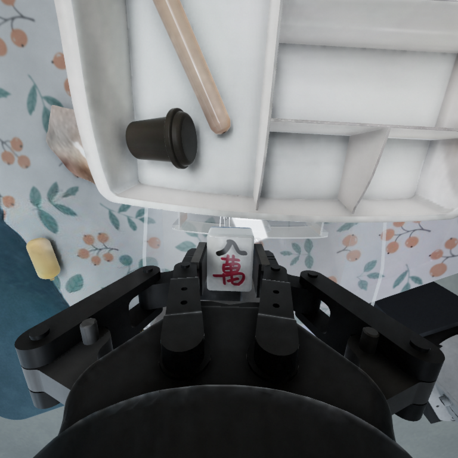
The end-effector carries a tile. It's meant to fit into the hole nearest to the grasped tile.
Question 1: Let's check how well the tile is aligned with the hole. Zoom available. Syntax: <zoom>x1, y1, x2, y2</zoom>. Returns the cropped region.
<zoom>170, 210, 300, 340</zoom>
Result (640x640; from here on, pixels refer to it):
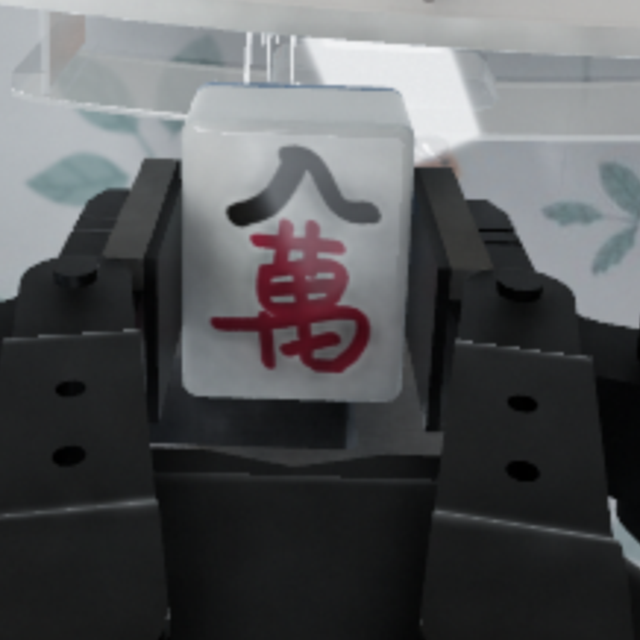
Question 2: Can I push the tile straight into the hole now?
No. Move the tile 7.3 mm to the left and 1.9 mm away from the viewer. Then push it straight in.
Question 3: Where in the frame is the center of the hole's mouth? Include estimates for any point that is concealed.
(244, 399)
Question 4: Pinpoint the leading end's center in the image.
(292, 365)
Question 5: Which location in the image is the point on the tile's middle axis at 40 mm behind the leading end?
(299, 120)
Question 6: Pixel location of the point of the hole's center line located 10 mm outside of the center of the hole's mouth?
(246, 344)
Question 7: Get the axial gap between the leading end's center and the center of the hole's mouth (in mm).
7.6 mm
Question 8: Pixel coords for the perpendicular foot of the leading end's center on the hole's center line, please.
(245, 357)
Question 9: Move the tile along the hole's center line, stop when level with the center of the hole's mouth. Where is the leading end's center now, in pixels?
(290, 408)
